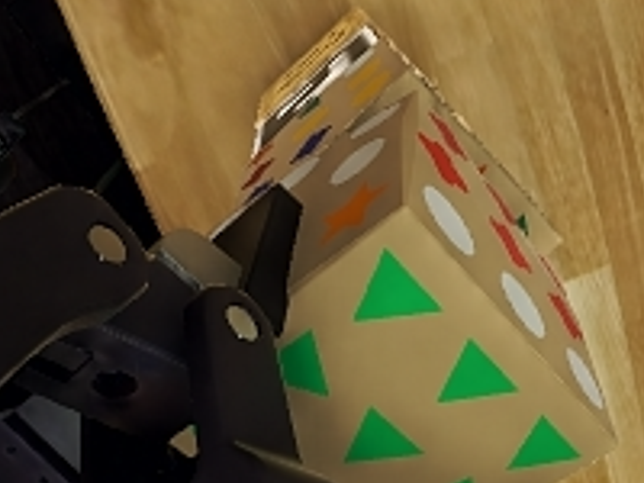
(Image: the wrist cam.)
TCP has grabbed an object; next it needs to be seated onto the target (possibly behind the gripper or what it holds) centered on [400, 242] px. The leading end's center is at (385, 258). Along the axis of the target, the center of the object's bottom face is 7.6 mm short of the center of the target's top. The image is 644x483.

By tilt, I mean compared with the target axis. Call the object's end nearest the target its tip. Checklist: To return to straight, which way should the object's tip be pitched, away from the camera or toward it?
The tip should be pitched 4° away from the camera.
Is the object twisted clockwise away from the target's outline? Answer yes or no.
Yes
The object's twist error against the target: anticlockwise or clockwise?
The twist error is clockwise.
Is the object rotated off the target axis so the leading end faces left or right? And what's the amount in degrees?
right, 8°
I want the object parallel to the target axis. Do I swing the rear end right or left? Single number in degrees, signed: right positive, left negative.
+8
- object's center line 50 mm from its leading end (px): (382, 414)
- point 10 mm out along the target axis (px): (406, 260)
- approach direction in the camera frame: [-0.06, -0.33, 0.94]
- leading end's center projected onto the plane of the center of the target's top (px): (381, 245)
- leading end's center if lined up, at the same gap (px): (405, 255)
